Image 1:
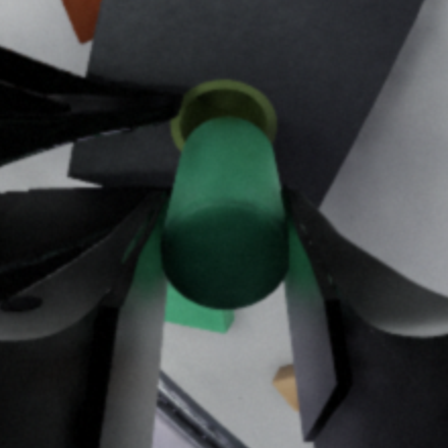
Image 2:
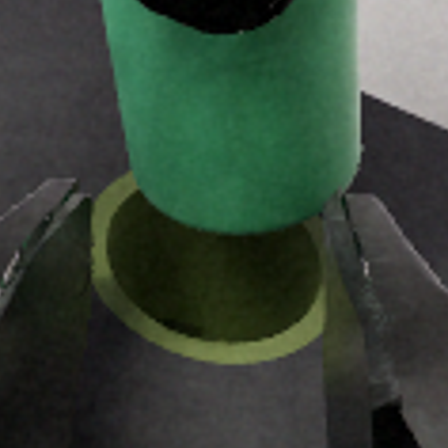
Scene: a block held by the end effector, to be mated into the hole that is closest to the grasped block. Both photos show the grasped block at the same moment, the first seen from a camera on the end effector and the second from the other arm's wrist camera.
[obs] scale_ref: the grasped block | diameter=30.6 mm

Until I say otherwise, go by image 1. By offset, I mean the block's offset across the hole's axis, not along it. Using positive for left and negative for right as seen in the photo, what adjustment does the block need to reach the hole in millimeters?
+1.5 mm
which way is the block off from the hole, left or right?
right
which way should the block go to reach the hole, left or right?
left
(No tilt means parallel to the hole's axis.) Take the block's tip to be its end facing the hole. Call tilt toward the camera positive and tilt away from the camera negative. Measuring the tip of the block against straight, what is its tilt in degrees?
-16°
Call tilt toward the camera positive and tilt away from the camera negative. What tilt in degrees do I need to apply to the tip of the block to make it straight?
+16°
